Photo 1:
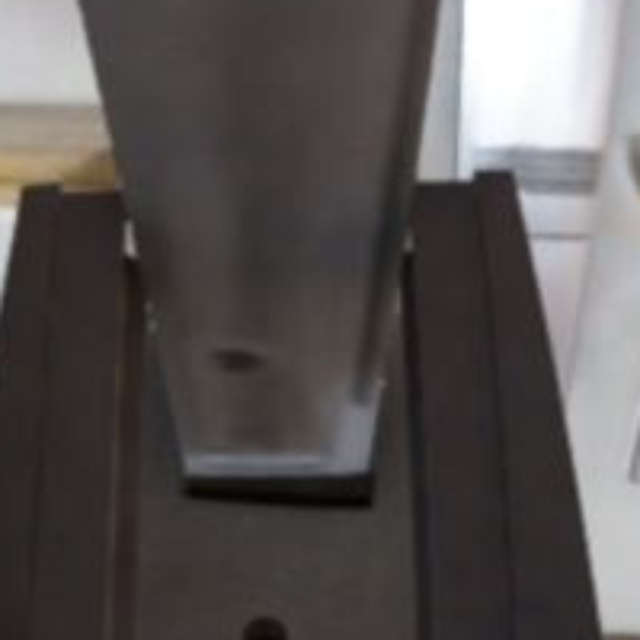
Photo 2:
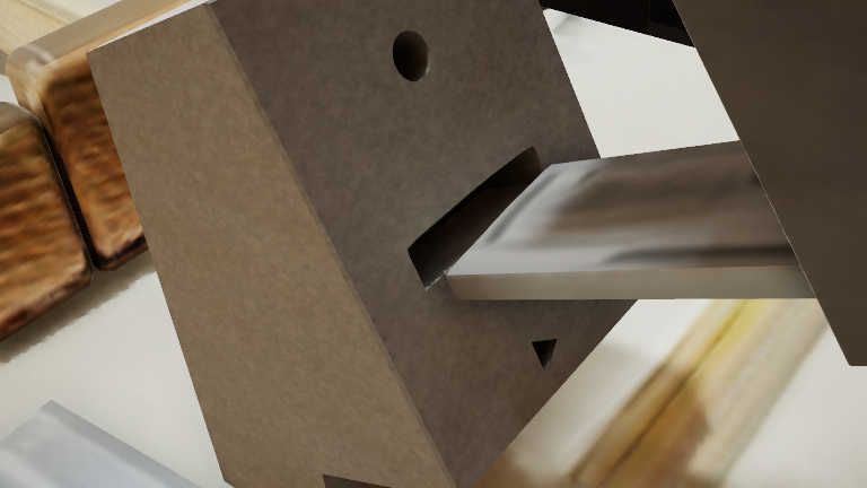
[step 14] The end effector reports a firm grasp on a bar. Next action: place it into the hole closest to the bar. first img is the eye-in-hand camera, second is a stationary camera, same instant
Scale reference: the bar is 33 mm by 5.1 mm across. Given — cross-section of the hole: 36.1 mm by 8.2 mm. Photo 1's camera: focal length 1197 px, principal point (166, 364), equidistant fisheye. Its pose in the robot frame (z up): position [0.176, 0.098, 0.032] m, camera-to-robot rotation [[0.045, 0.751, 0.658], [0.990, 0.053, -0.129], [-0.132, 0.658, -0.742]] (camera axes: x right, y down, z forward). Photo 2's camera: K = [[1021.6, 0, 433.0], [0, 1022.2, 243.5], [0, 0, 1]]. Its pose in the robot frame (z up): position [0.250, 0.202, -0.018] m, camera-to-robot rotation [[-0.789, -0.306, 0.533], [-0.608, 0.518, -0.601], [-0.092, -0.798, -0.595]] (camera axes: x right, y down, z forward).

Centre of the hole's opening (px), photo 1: (277, 485)
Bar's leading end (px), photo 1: (276, 460)
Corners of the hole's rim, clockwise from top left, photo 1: (181, 458), (376, 470), (375, 512), (177, 499)
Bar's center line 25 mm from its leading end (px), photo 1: (275, 407)
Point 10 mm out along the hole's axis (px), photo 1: (276, 466)
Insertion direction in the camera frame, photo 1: [0.10, 0.42, 0.90]
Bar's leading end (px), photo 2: (506, 227)
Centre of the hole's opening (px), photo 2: (482, 212)
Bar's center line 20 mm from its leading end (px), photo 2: (602, 220)
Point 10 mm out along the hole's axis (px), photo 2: (526, 207)
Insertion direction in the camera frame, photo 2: [-0.68, 0.05, 0.73]
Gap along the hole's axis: 3.6 mm
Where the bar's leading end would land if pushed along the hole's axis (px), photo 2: (491, 228)
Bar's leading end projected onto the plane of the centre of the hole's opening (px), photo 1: (276, 467)

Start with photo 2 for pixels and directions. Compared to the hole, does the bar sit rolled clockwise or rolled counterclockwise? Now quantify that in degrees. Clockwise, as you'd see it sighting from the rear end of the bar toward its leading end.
5° counterclockwise

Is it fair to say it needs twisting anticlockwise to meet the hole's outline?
No

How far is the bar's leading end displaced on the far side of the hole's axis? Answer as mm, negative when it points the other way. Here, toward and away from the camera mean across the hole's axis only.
+1.9

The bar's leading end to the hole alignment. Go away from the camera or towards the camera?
Towards

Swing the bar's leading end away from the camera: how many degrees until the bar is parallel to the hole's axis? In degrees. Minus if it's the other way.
0

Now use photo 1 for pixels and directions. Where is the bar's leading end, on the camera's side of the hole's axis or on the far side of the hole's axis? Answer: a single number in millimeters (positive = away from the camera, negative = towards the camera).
+3.5

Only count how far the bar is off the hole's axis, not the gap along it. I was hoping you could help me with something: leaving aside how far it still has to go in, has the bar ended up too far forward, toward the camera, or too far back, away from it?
back
